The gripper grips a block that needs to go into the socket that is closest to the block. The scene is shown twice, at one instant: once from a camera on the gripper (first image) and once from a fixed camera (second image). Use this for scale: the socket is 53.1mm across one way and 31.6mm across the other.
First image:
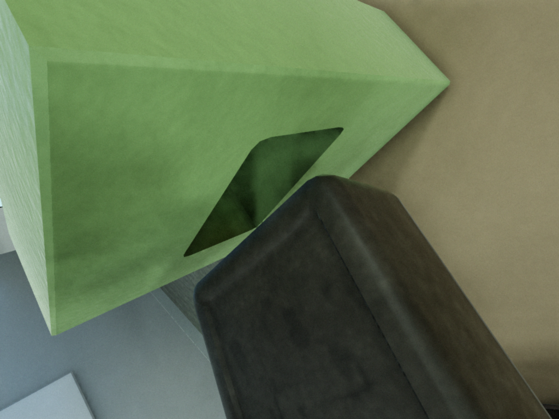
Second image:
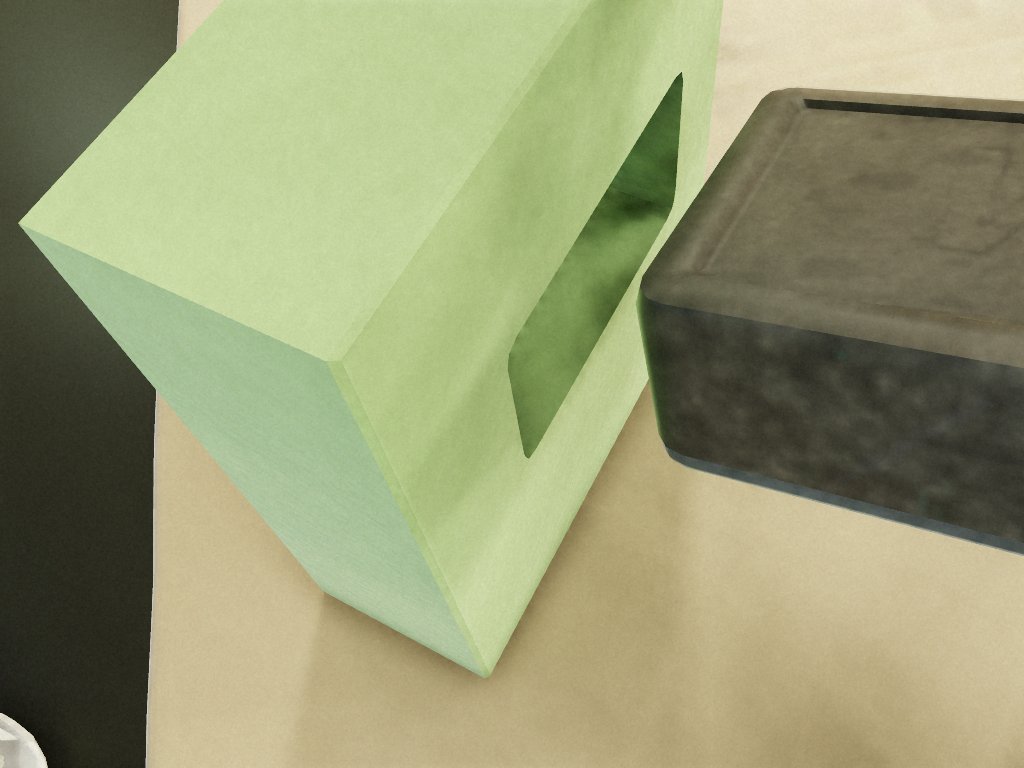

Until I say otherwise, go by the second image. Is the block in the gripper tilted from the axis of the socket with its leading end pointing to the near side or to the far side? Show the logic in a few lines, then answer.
If it were straight, the block would be seen about 80° from end-on
It's seen about 70° from end-on
Its rear end leans 80 - 70 = 10° to the near side, so its leading end points to the far side
Final answer: Far side
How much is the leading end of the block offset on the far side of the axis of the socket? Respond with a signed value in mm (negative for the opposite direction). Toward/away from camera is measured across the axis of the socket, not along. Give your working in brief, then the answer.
The second image: leading end at (710, 264), socket at (603, 268)
The first image: leading end at (284, 236), socket at (257, 198)
Let g be the gap along the axis, d the offset away from the second image's camera, and s the offset downward in the second image
s ≈ -5.7 mm
In the second image it looks 13.5 mm out along the axis: 0.96 g + 0.27 d + 0.01 s = 13.5
In the first image it looks 0.4 mm across the axis (right is positive): 0.99 d - 0.15 s = 0.4
Solving: g = 14.3 mm, d = -0.5 mm
Final answer: -0.5
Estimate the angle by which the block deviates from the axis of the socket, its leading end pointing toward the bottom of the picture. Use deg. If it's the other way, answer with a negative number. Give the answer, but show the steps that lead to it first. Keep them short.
Leading end at (710, 264)
30 mm back along its center line: (939, 298)
If it were straight, that would be at (927, 342)
The difference has a component of 43.5 px toward the top of the picture
At about 8.08 px/mm, that's 43.5 / 8.08 = 5.4 mm
Its rear end leans asin(5.4 / 30) = 10° that way, so its leading end points toward the bottom of the picture
Final answer: 10
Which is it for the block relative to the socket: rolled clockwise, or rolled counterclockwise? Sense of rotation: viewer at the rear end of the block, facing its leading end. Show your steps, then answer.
Across its leading end, its midline runs from (701, 176) to (717, 340)
Matched to the socket, that would run from (692, 191) to (725, 326)
So it's rolled about 12° clockwise
Final answer: Clockwise
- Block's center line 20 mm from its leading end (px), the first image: (320, 313)
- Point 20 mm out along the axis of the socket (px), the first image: (297, 258)
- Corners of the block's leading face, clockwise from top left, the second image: (764, 85), (772, 246), (652, 454), (624, 289)
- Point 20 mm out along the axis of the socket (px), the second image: (734, 317)
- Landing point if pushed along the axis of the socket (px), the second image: (617, 230)
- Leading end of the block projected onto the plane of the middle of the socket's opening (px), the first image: (254, 192)
